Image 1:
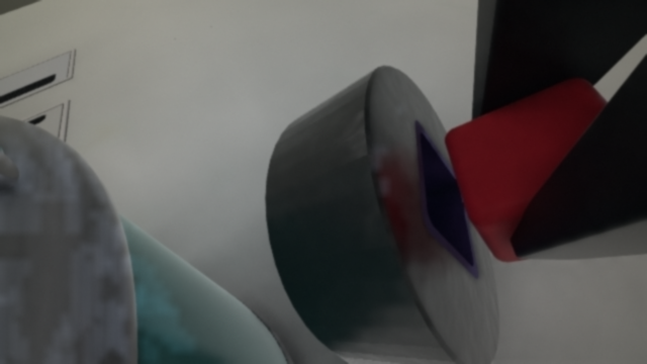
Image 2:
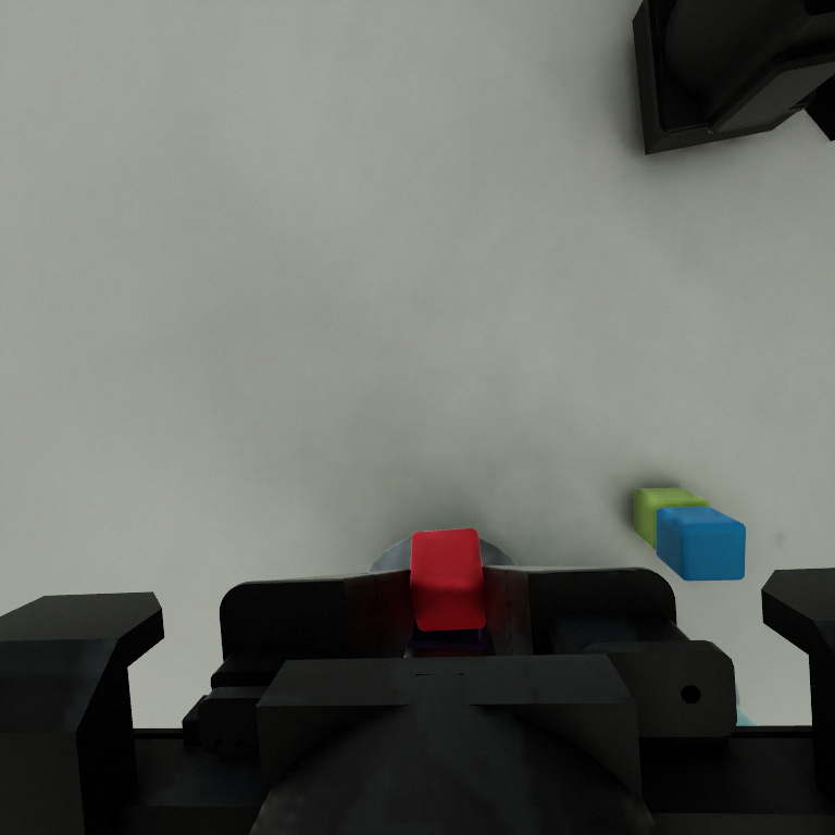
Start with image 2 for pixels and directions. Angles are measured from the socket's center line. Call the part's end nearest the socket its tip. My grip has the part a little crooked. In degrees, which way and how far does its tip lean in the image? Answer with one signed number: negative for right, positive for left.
-5°

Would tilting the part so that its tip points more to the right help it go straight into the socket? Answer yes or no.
no

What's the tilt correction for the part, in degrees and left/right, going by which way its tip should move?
5° left

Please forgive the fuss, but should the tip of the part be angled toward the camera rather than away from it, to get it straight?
No

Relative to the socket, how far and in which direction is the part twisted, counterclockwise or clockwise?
It's twisted 3° counterclockwise.

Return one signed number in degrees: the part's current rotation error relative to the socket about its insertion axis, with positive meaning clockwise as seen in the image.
-3

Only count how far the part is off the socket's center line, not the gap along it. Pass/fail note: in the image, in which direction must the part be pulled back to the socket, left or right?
Left

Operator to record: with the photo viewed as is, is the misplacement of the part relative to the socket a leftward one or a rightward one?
Rightward
